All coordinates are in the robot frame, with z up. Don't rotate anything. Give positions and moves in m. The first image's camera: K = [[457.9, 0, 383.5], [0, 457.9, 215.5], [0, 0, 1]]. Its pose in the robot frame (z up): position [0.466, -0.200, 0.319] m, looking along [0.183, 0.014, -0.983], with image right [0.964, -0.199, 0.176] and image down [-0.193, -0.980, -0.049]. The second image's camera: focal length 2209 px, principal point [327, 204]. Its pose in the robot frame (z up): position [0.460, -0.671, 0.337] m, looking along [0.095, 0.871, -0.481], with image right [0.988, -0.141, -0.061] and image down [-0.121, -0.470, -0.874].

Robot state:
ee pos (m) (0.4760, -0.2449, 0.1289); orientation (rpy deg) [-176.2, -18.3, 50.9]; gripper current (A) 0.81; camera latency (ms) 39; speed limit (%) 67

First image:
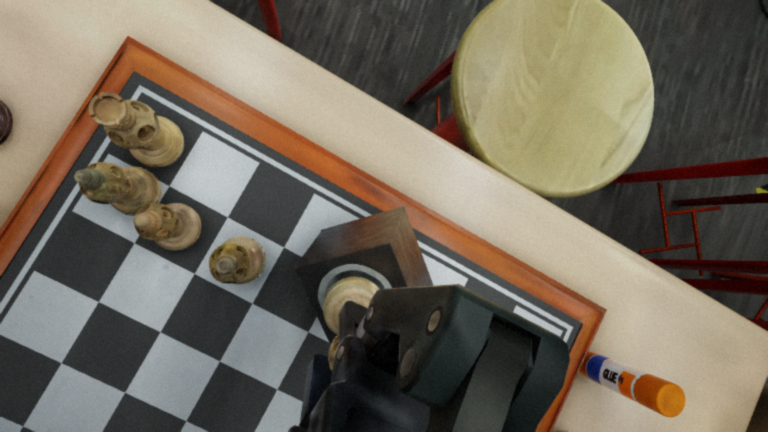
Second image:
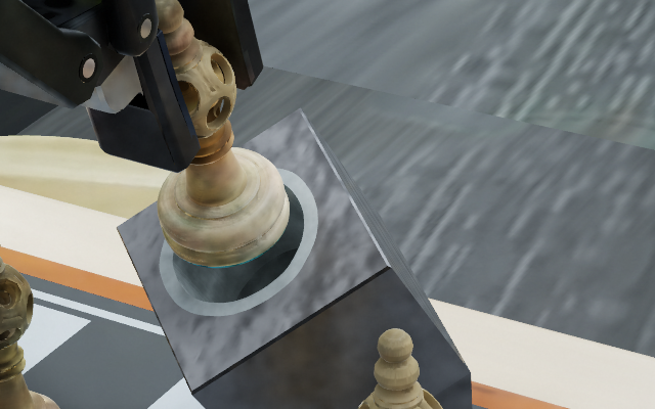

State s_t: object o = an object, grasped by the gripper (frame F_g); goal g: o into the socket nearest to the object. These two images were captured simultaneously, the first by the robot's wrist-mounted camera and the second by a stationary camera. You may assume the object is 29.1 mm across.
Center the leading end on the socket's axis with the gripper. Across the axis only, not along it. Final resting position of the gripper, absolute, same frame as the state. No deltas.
(0.4757, -0.2463, 0.1282)
